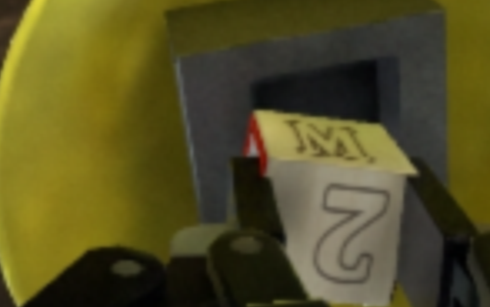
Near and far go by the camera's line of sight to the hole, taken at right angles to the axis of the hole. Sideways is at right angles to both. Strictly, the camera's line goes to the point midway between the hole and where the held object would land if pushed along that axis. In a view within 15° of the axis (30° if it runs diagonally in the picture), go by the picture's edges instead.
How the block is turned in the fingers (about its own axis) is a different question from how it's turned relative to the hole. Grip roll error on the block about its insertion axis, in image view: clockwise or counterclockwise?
clockwise

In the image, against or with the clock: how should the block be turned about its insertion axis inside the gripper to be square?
against the clock

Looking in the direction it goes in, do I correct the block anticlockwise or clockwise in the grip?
anticlockwise

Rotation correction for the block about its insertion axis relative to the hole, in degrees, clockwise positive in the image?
-16

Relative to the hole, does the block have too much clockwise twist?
Yes.

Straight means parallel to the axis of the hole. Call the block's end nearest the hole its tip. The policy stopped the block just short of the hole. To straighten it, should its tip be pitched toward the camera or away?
Its tip should be pitched toward the camera.

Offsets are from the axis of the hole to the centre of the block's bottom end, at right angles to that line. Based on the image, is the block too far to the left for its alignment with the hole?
Yes

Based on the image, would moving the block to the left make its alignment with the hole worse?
Yes

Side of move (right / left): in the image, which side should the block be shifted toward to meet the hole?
Right
